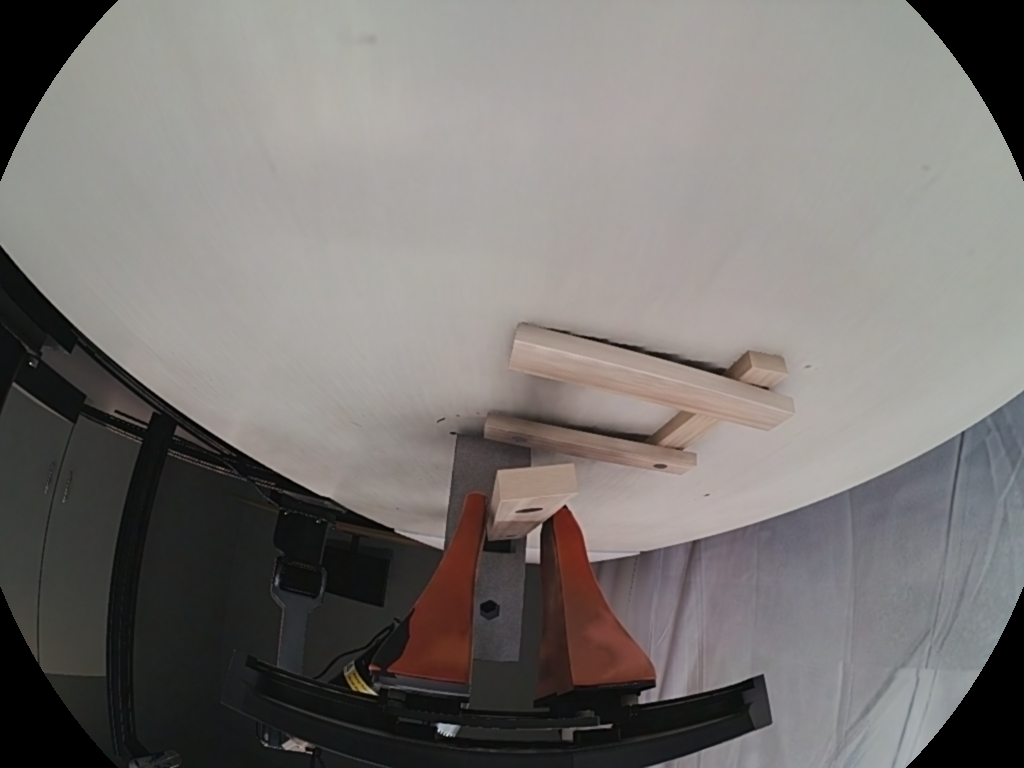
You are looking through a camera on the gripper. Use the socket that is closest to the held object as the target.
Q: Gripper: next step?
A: Turn the held object 10° clockwise, as seen from its rear end. Move the held object 4.9 mm left and 4.6 mm down in the image. Then slide it straight in.
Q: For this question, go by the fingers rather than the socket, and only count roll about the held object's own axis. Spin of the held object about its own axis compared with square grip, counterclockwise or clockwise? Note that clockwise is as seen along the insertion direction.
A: Counterclockwise
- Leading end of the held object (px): x=505, y=532
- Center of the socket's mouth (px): x=495, y=541
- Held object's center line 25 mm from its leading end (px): x=509, y=526
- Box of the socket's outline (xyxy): [472, 529, 517, 553]
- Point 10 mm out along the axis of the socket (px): x=496, y=540
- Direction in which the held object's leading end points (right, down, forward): [-0.08, 0.47, 0.88]
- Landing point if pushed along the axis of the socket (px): x=504, y=532
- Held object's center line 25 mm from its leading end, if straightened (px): x=509, y=527
